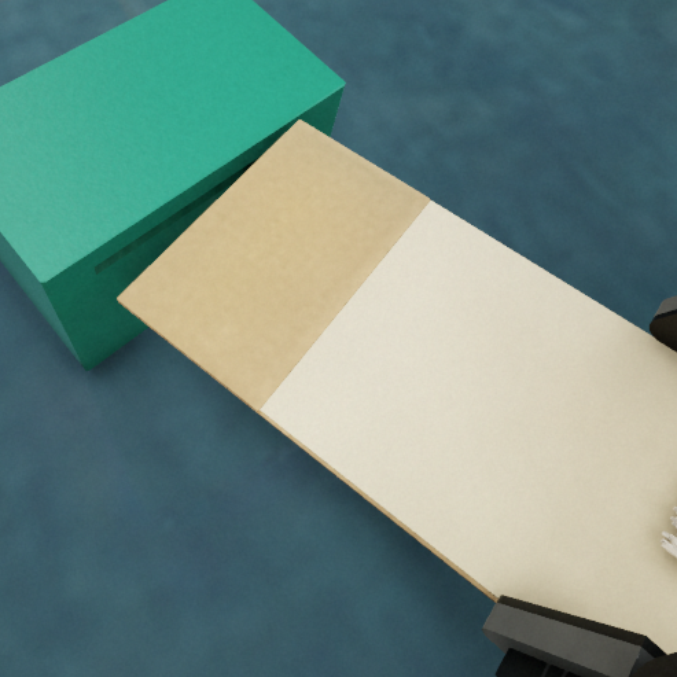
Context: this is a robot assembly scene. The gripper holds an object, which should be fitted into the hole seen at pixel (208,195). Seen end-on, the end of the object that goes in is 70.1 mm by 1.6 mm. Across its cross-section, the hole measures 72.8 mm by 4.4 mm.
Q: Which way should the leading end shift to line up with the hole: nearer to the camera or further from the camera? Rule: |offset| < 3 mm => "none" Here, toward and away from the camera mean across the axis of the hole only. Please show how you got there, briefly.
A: Leading end at [214, 201], hole at [208, 195]
Gap along the axis ≈ 7.7 mm
Pushed straight in, it lands at [194, 181]
Its miss has a component of 19.2 px nearer to the camera
Scale that way ≈ 1.64 px/mm
Offset = 19.2 / 1.64 = 11.7 mm
Answer: Further
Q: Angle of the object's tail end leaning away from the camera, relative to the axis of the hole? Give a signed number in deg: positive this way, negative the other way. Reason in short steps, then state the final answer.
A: If it were straight, the object would be seen about 66° from end-on
It's seen about 66° from end-on
Its tail end leans 66 - 66 = 0°
Answer: 0
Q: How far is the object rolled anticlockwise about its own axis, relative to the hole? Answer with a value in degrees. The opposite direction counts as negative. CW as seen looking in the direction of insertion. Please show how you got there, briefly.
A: Across its leading end, its midline runs from [114, 297] to [299, 120]
Matched to the hole, that would run from [113, 295] to [298, 122]
So it's rolled about 1° anticlockwise
Answer: 1
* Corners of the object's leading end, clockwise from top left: [113, 295], [299, 118], [298, 122], [114, 298]
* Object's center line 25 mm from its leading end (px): [292, 257]
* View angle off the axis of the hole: 66°
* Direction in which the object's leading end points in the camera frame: [-0.77, -0.56, 0.30]
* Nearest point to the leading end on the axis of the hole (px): [226, 214]
